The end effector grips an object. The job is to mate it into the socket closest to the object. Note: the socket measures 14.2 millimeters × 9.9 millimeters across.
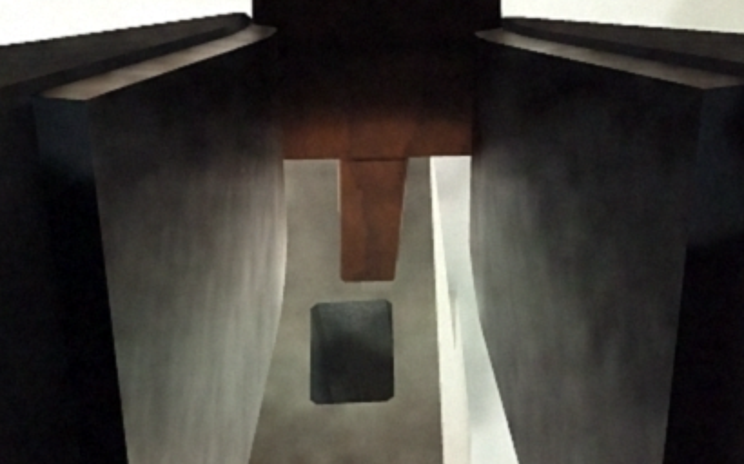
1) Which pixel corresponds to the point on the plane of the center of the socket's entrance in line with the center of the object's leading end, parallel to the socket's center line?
(386, 363)
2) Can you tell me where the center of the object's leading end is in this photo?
(367, 258)
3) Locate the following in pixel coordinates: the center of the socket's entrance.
(351, 350)
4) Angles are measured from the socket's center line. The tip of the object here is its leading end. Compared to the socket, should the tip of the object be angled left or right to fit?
Right.
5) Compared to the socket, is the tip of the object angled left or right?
Left.
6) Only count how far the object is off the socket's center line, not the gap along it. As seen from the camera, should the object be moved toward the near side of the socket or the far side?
far
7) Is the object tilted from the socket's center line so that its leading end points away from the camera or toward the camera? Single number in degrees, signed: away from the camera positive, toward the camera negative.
+16
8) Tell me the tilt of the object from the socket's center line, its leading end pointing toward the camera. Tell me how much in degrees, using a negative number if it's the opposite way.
-16
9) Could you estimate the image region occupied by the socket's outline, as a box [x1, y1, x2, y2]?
[309, 298, 394, 405]
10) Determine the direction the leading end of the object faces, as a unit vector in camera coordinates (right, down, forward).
[0.07, 0.38, 0.92]
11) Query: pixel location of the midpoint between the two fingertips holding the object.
(371, 42)
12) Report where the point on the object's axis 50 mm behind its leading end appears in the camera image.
(373, 46)
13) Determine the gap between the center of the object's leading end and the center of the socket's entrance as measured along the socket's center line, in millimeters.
21.8 mm
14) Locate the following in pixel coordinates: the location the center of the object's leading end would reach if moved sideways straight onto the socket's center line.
(329, 246)
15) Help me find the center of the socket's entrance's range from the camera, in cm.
19.0 cm
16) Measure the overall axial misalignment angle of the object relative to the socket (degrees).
17 deg
